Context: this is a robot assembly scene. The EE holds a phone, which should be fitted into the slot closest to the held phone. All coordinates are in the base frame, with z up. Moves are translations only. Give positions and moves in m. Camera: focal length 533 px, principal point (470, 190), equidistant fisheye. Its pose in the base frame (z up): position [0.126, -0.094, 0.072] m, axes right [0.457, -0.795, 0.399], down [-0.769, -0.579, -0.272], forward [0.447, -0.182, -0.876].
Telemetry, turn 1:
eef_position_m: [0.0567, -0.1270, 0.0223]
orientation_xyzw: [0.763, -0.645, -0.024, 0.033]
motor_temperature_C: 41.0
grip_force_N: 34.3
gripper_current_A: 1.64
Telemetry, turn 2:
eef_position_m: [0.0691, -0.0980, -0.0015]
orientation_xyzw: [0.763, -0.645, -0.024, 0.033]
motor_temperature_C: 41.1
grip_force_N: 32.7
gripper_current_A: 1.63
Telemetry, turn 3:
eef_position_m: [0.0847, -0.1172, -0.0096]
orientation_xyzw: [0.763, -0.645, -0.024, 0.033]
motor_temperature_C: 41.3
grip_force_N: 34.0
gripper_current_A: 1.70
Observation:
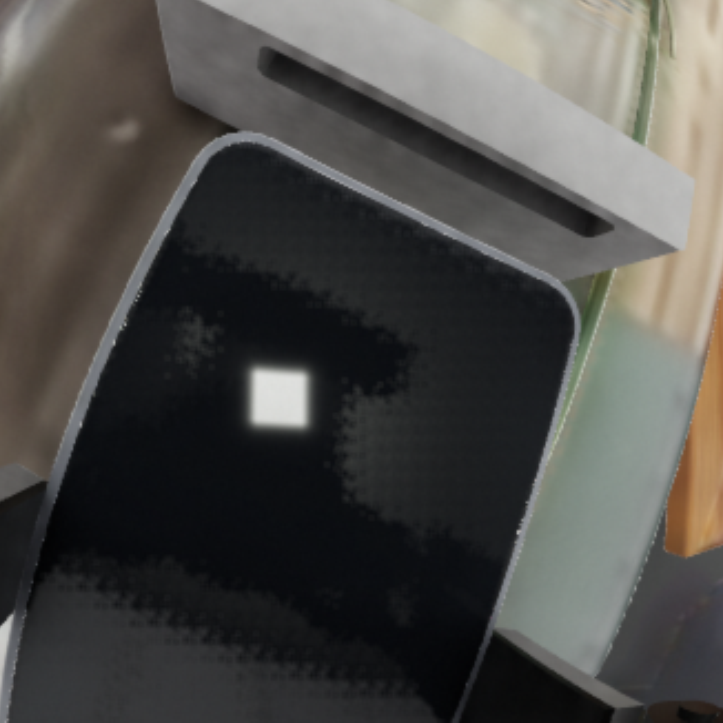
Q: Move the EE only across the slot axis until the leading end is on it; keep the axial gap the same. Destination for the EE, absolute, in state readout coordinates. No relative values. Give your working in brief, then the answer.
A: Now at [0.0847, -0.1172, -0.0096]
Move by [0.0000, -0.0002, 0.0001]
x: 0.0847 + 0.0000 = 0.0847
y: -0.1172 - 0.0002 = -0.1174
z: -0.0096 + 0.0001 = -0.0095
Final answer: [0.0847, -0.1174, -0.0095]
